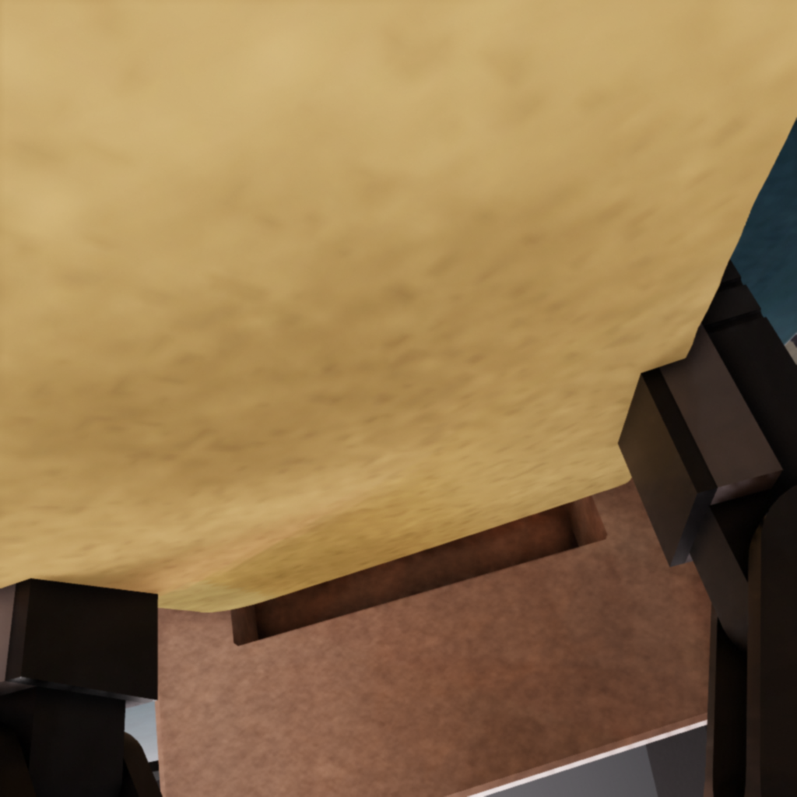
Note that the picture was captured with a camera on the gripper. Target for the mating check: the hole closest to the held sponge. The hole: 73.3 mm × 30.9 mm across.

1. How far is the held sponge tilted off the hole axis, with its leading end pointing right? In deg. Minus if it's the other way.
9.5

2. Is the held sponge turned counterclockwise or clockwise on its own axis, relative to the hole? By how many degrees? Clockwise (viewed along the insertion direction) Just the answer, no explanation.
1.0° clockwise

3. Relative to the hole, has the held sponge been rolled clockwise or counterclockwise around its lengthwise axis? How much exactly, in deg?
1.0° clockwise

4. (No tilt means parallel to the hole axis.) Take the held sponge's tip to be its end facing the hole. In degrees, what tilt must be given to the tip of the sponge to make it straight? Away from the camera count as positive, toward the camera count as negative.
-11.3°

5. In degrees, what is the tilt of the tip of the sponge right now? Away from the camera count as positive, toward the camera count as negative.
+11.3°

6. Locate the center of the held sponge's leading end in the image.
(402, 466)

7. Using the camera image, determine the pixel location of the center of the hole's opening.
(408, 514)

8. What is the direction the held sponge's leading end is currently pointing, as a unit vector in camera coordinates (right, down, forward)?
[0.20, 0.34, 0.92]

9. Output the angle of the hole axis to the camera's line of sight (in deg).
22.8

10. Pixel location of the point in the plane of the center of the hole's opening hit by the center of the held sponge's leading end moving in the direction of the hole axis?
(408, 514)

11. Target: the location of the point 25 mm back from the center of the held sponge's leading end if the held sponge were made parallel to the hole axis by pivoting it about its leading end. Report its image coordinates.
(392, 385)
